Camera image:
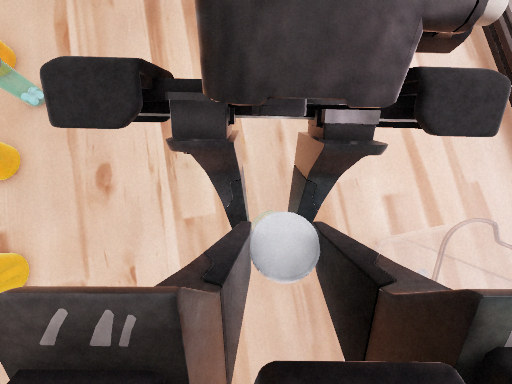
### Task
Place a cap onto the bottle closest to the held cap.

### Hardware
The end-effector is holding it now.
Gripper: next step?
Tilt the cap's back end 4 deg right and 16 deg down in the image, pivoting on its leading end. Move the cap 1.2 mm left and 4.0 mm up in the image. Then push it straight on.
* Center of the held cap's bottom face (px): [283, 248]
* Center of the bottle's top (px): [277, 237]
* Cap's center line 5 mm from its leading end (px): [284, 245]
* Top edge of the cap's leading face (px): [282, 216]
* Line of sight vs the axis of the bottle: 7 deg
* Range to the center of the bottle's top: 11.1 cm
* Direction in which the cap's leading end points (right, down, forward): [0.03, 0.43, 0.90]
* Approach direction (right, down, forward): [-0.05, 0.16, 0.99]
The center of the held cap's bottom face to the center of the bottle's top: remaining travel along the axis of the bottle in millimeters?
Unclear when looking along the axis: probably 3 to 16 mm. A look from the side would settle it.
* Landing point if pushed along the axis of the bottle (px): [280, 247]
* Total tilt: 17 deg
